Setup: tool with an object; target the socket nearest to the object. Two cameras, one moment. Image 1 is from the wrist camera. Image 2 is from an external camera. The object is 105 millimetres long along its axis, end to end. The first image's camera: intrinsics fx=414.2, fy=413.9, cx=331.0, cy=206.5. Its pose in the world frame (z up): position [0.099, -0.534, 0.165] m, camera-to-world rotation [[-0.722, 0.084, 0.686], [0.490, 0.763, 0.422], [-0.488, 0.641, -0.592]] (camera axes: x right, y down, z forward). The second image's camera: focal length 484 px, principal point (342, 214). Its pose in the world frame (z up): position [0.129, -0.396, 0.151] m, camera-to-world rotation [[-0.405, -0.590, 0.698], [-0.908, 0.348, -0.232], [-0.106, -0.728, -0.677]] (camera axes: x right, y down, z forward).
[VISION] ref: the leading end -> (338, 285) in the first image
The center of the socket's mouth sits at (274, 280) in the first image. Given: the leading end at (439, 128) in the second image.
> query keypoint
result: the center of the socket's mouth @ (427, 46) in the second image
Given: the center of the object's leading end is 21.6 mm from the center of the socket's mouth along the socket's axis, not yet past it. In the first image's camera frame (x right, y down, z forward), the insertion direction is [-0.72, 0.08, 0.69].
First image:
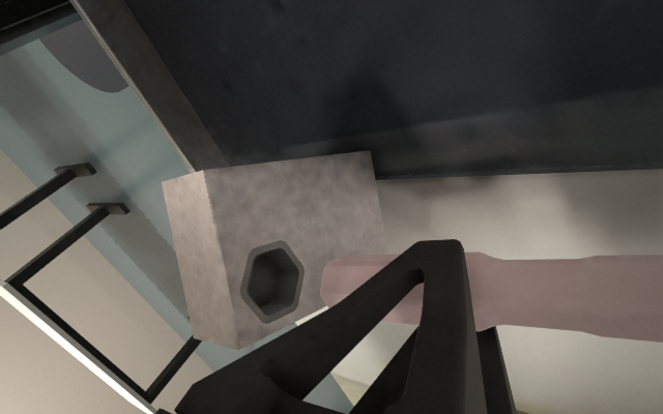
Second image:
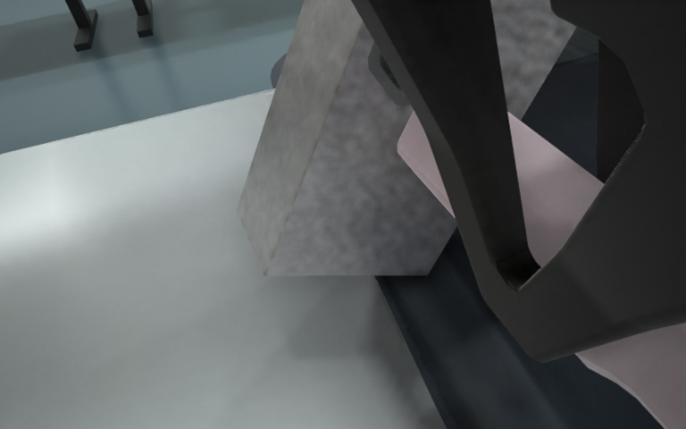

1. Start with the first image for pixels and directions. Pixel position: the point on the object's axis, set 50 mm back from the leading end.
(467, 290)
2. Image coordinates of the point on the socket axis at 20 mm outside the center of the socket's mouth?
(310, 283)
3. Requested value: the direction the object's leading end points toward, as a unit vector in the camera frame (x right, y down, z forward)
[-0.74, 0.10, 0.66]
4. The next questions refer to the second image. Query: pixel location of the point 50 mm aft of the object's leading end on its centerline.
(622, 298)
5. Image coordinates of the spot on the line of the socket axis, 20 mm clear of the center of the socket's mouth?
(477, 78)
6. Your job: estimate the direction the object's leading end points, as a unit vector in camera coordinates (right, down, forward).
[-0.40, -0.62, 0.68]
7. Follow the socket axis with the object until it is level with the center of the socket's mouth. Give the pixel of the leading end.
(392, 88)
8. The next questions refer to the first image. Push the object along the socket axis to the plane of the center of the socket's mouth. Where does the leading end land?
(299, 282)
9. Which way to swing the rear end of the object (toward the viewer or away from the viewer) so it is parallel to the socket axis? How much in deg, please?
toward, 2°
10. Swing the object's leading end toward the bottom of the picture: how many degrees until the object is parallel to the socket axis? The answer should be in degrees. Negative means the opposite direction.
-1
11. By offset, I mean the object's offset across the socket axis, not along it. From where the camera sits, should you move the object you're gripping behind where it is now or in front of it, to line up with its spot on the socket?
In front
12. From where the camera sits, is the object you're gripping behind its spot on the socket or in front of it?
Behind
